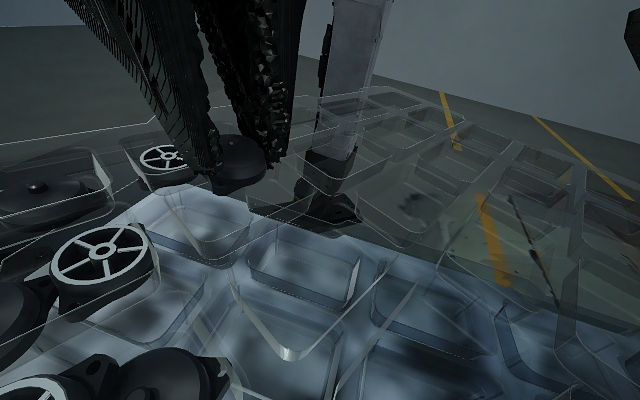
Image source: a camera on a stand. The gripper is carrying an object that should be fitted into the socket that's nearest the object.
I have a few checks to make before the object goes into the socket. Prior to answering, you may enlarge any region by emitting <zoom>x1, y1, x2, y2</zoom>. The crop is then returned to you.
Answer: <zoom>70, 0, 380, 310</zoom>
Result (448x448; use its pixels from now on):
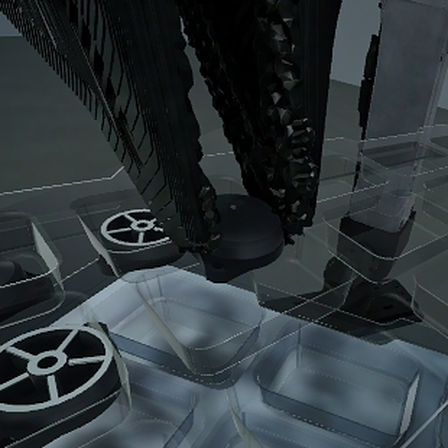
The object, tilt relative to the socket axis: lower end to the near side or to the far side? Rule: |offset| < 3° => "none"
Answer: far side
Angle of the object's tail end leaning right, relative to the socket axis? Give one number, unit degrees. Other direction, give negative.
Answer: 2
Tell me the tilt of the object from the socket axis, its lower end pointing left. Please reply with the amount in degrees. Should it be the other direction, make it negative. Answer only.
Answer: 2
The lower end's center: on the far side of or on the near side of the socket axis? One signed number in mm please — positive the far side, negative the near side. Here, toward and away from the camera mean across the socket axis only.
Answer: 2
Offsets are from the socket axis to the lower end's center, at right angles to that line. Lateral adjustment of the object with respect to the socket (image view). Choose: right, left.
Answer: Right
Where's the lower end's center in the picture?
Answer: [237, 240]
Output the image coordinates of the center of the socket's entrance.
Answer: [255, 272]
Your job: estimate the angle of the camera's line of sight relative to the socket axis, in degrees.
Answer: 53°
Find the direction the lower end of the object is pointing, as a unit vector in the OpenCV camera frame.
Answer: [-0.22, 0.72, 0.66]
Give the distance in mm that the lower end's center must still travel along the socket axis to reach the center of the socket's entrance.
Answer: 7 mm
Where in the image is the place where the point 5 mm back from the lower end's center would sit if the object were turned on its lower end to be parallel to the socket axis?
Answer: [236, 219]
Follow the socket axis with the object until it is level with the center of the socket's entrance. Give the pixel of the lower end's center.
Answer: [238, 266]
